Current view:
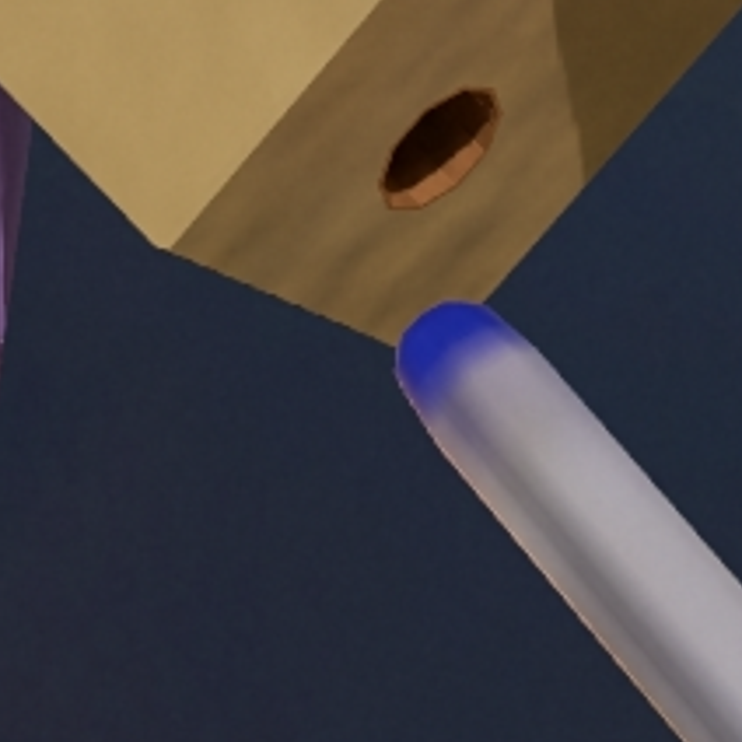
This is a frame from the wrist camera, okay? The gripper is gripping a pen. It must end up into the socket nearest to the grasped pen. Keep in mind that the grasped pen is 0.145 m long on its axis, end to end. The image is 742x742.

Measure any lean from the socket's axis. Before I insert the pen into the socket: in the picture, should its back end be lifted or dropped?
Lifted

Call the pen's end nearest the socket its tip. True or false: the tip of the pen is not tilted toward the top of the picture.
False

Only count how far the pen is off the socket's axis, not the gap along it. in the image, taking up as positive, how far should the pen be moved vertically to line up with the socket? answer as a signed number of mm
+8.9 mm

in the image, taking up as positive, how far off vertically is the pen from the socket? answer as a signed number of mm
-8.9 mm

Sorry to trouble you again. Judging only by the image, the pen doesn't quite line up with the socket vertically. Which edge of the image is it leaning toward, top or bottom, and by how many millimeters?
Bottom, 8.9 mm
